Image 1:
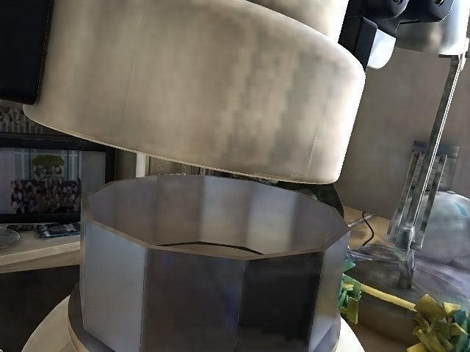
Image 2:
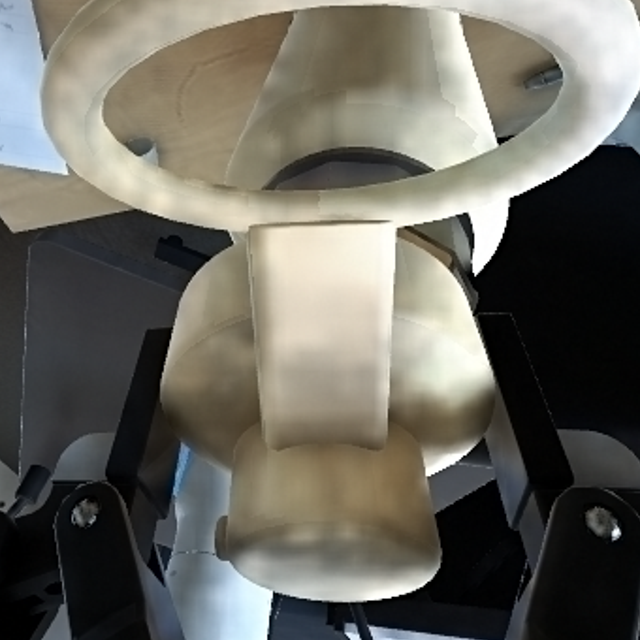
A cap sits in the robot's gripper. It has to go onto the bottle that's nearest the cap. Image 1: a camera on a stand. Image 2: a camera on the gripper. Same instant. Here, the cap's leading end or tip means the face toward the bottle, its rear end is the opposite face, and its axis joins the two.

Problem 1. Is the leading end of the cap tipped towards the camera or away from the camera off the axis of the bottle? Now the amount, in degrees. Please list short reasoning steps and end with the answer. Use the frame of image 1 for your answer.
Leading end at (190, 145)
30 mm back along its center line: (217, 18)
If it were straight, that would be at (200, 13)
The difference has a component of 1.6 px away from the camera
At about 1.01 px/mm, that's 1.6 / 1.01 = 1.6 mm
Its rear end leans asin(1.6 / 30) = 3° that way, so its leading end points towards the camera
Answer: towards, 3°
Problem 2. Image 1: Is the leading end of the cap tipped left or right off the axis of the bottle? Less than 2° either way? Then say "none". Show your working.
Leading end at (190, 145)
30 mm back along its center line: (217, 18)
If it were straight, that would be at (200, 13)
The difference has a component of 16.7 px right
At about 4.44 px/mm, that's 16.7 / 4.44 = 3.8 mm
Its rear end leans asin(3.8 / 30) = 7° that way, so its leading end points left
Answer: left
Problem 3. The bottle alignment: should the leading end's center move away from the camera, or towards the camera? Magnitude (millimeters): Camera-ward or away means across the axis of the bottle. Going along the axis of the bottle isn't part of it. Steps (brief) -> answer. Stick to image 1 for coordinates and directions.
Image 1: leading end at (190, 145), bottle at (217, 202)
Image 2: leading end at (318, 333), bottle at (349, 307)
Let g be the gap along the axis, d the offset away from image 1's camera, and s the offset to the right in image 1
s ≈ -7.8 mm
In image 1 it looks 13.1 mm out along the axis: 0.96 g + 0.28 d + 0.01 s = 13.1
In image 2 it looks 7.3 mm out along the axis: 0.72 g - 0.63 d + 0.27 s = 7.3
Solving: g = 13.6 mm, d = 0.6 mm
Answer: towards, 0.6 mm
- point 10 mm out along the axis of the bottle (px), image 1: (221, 163)
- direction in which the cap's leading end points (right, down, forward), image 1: [-0.22, 0.96, 0.14]
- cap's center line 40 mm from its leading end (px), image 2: (325, 497)
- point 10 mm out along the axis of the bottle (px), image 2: (346, 335)
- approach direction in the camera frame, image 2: [0.21, -0.64, 0.74]
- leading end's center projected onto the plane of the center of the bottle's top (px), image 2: (323, 294)
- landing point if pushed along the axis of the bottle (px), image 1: (186, 199)
